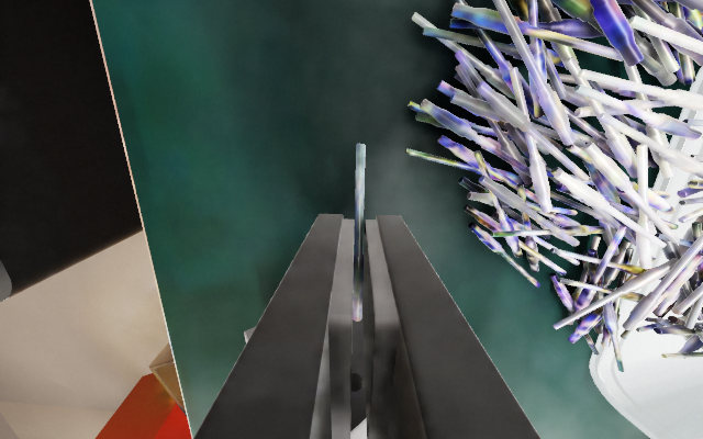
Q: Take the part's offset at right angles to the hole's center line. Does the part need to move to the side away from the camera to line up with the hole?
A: No
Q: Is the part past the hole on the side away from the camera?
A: Yes
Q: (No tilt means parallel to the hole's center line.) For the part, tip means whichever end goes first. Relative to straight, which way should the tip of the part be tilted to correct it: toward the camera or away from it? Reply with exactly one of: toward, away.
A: away
